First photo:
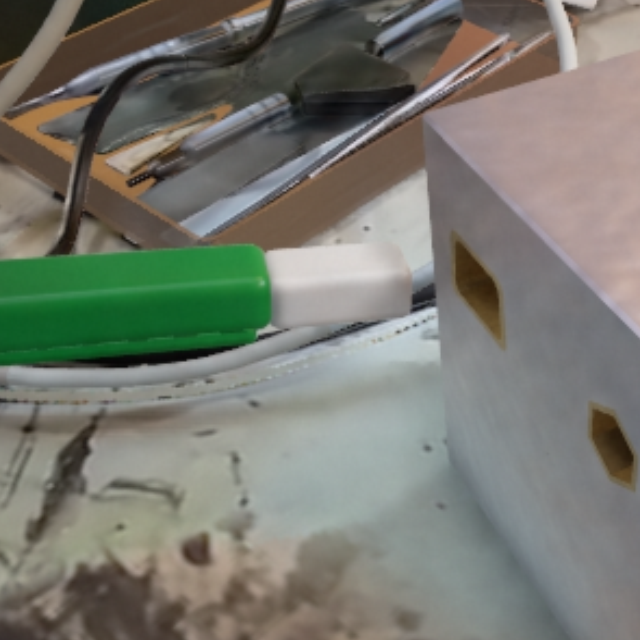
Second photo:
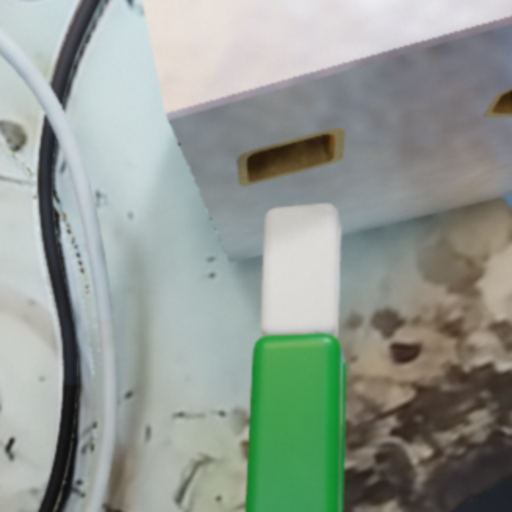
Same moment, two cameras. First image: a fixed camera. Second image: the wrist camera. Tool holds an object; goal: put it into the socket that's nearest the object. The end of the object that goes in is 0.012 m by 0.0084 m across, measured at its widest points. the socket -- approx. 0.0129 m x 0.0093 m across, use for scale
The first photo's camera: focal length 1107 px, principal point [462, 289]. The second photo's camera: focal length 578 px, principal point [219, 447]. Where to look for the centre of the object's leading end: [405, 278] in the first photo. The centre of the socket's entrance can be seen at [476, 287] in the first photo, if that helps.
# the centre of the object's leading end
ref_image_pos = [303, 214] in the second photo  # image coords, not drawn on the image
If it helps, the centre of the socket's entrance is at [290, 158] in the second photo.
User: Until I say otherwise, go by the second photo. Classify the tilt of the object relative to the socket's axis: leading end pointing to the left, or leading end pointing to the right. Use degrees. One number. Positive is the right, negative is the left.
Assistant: +12.1
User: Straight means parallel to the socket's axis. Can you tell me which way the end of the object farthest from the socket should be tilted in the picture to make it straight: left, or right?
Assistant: Right
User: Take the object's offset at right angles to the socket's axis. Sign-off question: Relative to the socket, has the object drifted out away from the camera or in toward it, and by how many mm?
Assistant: In toward the camera, 5.3 mm
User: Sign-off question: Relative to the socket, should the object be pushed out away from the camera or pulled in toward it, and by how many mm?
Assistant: Out away from the camera, 5.3 mm
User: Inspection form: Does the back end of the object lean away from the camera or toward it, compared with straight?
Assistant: The back end leans 9.0° toward the camera.
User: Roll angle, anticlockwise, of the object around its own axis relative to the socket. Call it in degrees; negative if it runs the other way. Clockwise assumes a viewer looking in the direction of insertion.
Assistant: +8.2
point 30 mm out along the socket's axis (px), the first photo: [259, 365]
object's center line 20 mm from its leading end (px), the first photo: [243, 291]
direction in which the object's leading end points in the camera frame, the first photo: [0.97, -0.08, 0.25]
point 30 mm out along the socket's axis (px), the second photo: [330, 366]
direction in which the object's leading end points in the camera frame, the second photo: [0.04, -1.00, 0.06]
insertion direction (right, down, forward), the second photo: [-0.20, -0.98, -0.04]
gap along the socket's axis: 9.7 mm
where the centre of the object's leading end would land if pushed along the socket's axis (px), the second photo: [289, 141]
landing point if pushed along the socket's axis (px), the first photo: [474, 254]
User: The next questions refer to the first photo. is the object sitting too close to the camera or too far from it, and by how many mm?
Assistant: too close to the camera, 3.4 mm
